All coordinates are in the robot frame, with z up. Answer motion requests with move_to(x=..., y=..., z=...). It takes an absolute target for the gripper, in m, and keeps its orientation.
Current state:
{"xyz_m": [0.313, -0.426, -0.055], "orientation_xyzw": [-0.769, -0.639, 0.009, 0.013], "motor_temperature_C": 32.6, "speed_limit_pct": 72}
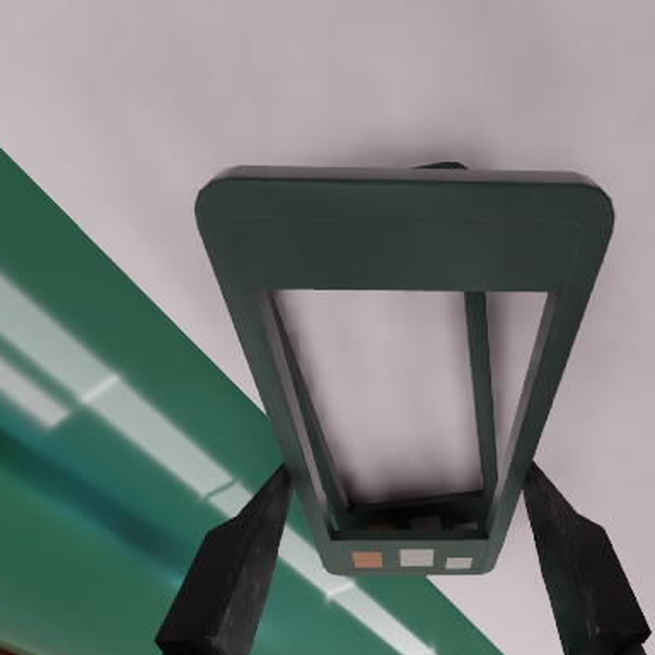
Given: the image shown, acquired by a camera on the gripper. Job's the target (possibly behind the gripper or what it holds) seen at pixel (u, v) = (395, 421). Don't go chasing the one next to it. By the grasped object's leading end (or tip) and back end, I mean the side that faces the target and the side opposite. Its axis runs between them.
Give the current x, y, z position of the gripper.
[0.313, -0.426, -0.055]
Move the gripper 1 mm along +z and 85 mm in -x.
move_to(x=0.228, y=-0.426, z=-0.054)
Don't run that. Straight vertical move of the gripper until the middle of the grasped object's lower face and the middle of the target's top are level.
move_to(x=0.313, y=-0.426, z=-0.080)
